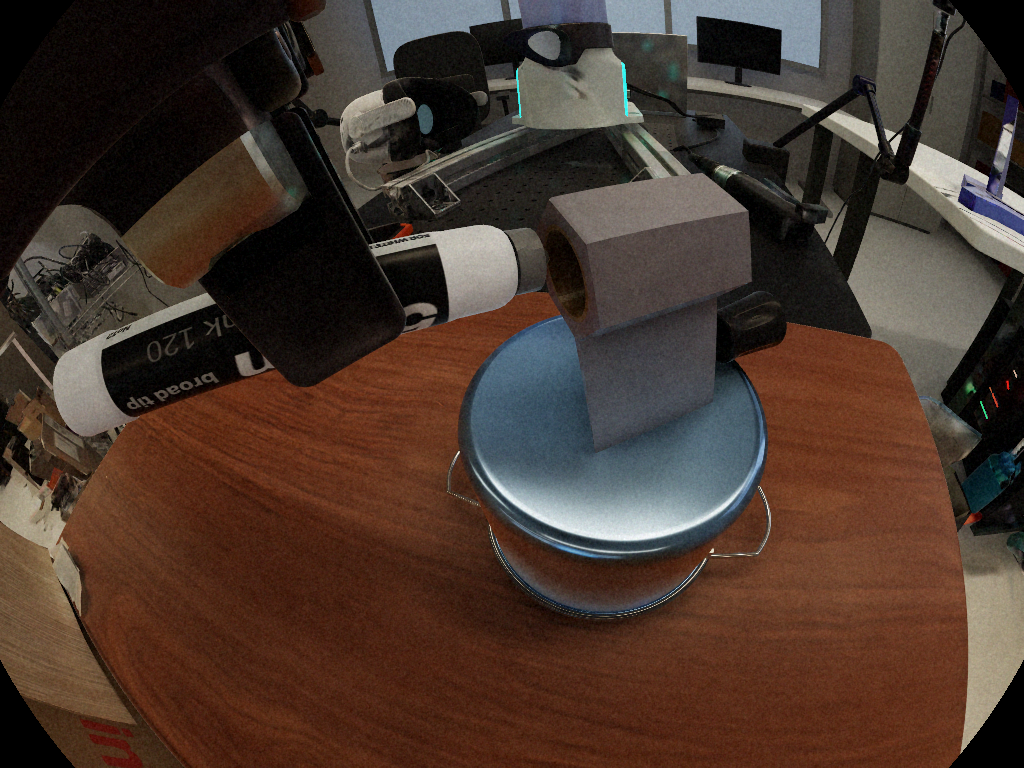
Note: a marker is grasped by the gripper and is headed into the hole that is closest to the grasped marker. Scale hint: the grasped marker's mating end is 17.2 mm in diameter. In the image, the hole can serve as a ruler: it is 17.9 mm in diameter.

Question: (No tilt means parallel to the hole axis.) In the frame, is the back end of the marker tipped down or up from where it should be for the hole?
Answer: up

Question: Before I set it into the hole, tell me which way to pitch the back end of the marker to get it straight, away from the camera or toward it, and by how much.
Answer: Away from the camera by 9.9°

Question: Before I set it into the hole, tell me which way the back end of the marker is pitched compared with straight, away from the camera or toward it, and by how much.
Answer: Toward the camera by 9.9°

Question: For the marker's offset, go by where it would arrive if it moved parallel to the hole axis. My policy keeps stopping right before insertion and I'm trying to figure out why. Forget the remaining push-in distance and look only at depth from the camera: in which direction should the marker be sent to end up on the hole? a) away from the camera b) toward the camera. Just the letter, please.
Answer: b

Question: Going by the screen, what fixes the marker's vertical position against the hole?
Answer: Bring it lower

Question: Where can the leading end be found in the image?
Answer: [548, 256]

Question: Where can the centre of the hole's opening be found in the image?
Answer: [564, 273]

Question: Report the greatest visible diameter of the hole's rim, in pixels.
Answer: 91 px

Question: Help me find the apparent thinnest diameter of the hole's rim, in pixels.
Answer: 30 px

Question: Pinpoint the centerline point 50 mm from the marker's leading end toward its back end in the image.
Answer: [293, 314]

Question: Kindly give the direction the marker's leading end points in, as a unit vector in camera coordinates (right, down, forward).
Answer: [0.91, -0.27, 0.31]

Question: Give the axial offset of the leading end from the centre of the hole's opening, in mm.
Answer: 1.0 mm

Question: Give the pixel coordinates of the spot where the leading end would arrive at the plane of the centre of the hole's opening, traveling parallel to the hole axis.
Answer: [552, 255]

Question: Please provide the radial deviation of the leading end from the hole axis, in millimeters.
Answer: 5.6 mm
